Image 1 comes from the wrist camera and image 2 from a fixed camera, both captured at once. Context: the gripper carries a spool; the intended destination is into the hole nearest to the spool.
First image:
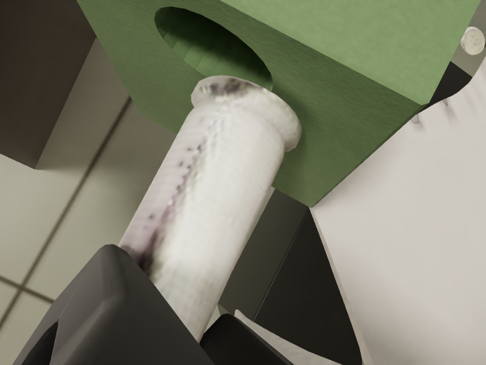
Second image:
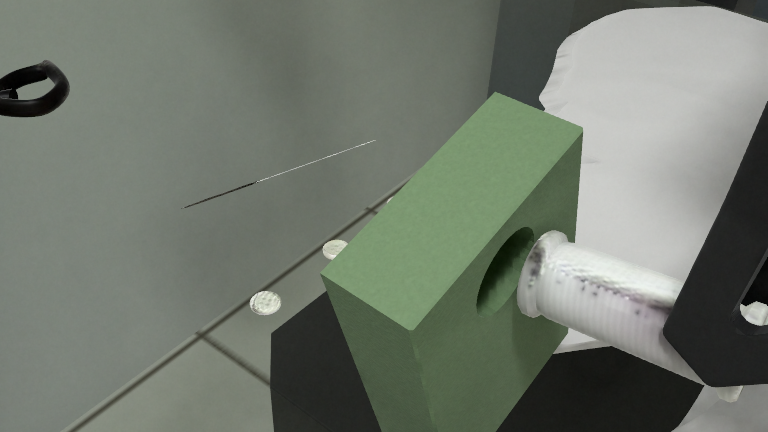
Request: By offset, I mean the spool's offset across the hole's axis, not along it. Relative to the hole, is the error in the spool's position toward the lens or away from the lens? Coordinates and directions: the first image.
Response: Away from the lens
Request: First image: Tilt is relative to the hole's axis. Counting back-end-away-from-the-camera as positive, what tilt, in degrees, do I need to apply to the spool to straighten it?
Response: 6 degrees
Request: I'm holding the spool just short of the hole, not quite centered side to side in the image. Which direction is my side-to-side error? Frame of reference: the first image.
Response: Rightward.
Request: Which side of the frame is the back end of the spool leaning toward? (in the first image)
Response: Right
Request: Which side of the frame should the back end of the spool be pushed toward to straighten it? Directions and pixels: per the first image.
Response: Left
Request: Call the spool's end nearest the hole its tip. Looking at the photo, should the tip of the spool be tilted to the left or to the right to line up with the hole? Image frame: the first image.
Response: To the right.
